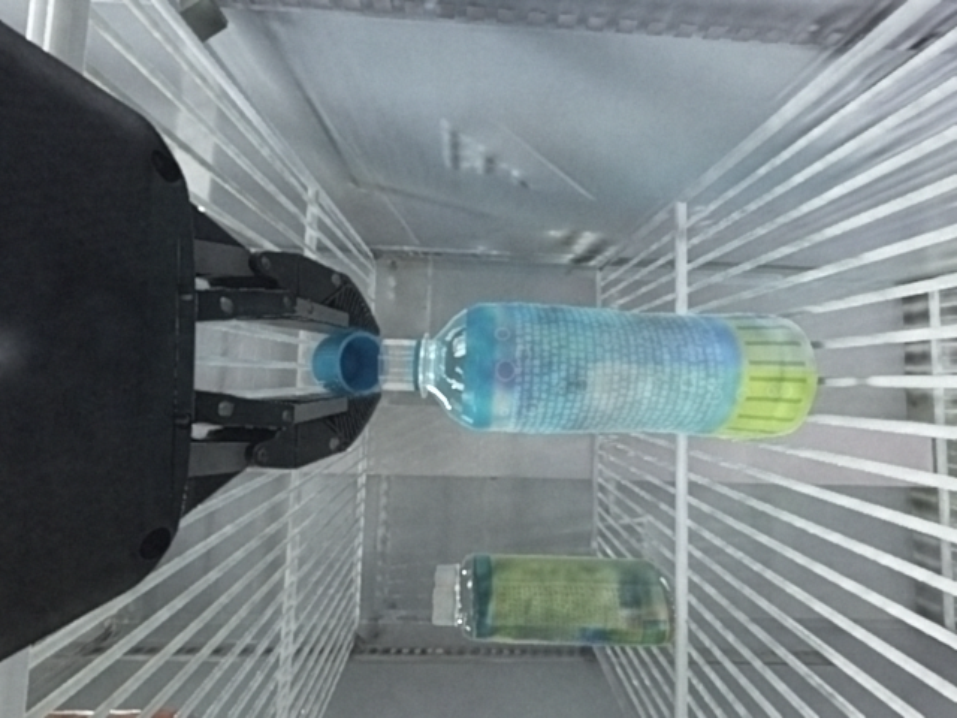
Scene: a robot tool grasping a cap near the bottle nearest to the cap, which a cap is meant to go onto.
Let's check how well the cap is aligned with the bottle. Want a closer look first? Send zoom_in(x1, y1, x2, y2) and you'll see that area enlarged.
zoom_in(270, 290, 420, 440)
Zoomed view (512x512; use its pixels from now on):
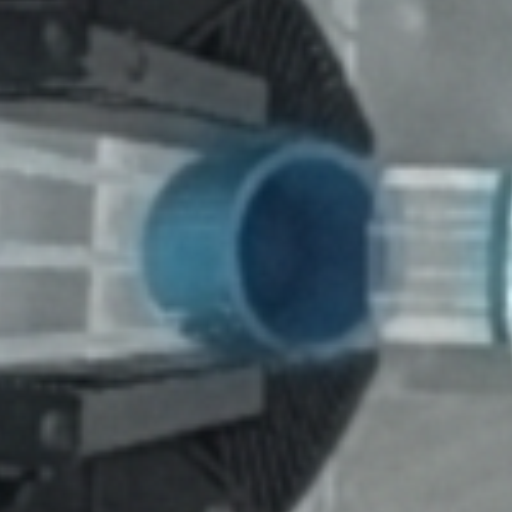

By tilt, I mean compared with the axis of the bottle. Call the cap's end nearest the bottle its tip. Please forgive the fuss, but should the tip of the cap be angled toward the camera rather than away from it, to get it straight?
No

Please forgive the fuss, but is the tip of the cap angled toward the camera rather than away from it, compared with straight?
Yes

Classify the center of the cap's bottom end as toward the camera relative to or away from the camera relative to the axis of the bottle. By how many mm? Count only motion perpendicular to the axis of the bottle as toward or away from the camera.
Hard to tell from this view: somewhere between 11.0 mm toward and 3.0 mm away. I'd look again from closer, or from another side.
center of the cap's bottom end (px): (317, 251)
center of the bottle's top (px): (390, 252)
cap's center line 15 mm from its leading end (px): (248, 251)
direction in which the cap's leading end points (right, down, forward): [0.87, 0.00, -0.50]
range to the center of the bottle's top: 18.0 cm
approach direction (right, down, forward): [1.00, 0.04, 0.04]
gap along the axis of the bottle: 9.7 mm
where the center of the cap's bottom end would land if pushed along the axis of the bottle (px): (385, 253)
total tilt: 32°
